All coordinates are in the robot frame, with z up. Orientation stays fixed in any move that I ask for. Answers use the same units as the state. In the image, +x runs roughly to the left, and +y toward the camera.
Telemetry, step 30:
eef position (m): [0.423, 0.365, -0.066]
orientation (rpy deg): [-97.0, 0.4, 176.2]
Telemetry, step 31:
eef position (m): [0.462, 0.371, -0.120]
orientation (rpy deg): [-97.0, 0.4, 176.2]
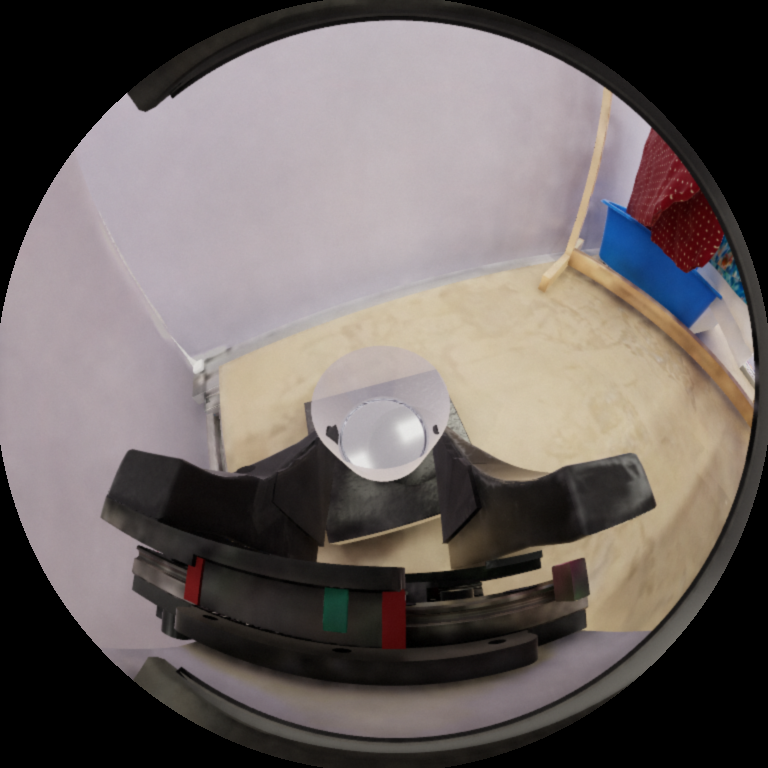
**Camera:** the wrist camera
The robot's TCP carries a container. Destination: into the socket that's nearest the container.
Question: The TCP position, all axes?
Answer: [0.462, 0.371, -0.120]
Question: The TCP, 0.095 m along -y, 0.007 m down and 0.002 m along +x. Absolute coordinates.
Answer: [0.464, 0.276, -0.127]
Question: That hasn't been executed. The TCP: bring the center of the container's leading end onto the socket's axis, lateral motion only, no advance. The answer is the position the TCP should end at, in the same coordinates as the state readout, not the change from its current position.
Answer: [0.446, 0.368, -0.120]
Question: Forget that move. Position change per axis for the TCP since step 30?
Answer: [0.039, 0.006, -0.054]
